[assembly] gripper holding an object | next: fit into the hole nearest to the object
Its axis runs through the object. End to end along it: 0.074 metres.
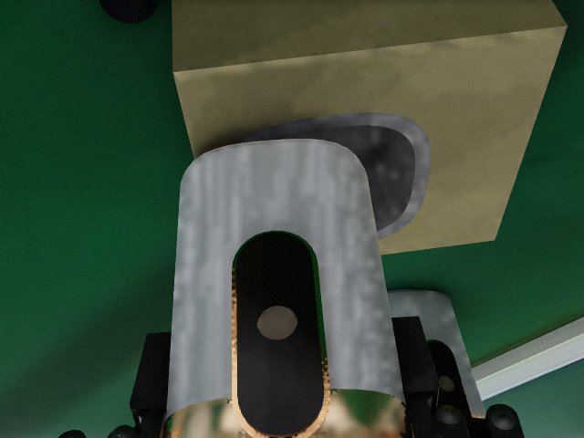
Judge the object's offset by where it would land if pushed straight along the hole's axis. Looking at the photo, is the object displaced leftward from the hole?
Yes
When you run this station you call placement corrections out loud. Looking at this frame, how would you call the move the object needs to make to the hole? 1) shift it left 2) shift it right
2
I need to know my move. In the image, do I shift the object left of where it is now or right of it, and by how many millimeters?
Right of it, 14.5 mm
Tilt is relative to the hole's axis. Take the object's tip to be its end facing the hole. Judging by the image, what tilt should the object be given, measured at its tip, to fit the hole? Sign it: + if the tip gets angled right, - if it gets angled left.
-4°
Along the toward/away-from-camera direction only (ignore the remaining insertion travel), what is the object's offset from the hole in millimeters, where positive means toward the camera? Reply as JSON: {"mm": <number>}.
{"mm": 7.4}
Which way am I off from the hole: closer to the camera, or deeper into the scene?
Closer to the camera.
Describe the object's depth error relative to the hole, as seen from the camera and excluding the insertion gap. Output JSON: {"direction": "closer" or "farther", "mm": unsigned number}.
{"direction": "closer", "mm": 7.4}
